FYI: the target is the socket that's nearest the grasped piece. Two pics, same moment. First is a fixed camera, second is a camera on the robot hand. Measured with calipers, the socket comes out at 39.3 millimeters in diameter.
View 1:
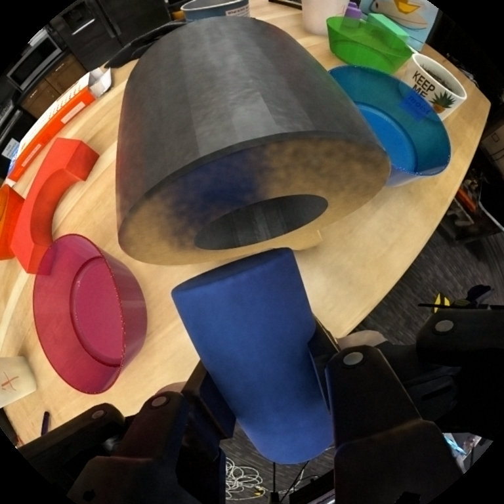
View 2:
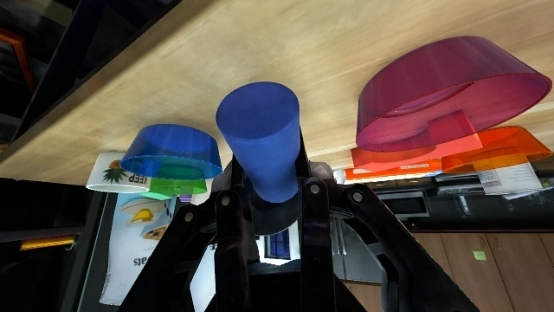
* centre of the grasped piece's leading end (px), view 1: (229, 267)
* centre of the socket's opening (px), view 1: (262, 227)
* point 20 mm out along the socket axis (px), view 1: (283, 296)
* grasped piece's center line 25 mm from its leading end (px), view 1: (257, 339)
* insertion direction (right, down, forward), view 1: [-0.27, -0.95, 0.17]
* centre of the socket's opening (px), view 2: (263, 186)
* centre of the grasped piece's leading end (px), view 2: (277, 180)
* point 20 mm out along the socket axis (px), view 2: (259, 182)
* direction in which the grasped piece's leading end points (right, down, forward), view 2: [0.12, 0.54, 0.84]
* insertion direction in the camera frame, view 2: [0.06, 0.33, 0.94]
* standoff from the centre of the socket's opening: 7.8 mm
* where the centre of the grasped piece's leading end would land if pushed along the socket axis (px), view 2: (277, 182)
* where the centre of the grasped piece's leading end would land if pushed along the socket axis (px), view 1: (223, 242)
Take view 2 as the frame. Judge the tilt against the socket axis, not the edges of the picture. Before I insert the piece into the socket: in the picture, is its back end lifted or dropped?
Lifted
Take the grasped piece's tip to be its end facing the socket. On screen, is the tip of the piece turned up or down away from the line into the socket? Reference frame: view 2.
down
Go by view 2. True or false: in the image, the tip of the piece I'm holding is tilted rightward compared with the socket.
True
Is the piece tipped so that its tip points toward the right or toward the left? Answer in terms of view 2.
Its tip points toward the right.
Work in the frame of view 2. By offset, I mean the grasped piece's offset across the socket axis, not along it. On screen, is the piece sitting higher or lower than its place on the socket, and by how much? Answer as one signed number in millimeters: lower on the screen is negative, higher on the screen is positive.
+3.8 mm
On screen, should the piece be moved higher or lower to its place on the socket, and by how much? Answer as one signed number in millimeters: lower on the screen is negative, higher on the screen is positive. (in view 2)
-3.8 mm
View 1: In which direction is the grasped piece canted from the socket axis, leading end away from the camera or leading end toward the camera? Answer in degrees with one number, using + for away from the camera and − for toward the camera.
-13.1
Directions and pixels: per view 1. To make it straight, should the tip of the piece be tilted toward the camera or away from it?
The tip should be tilted 13.1° away from the camera.
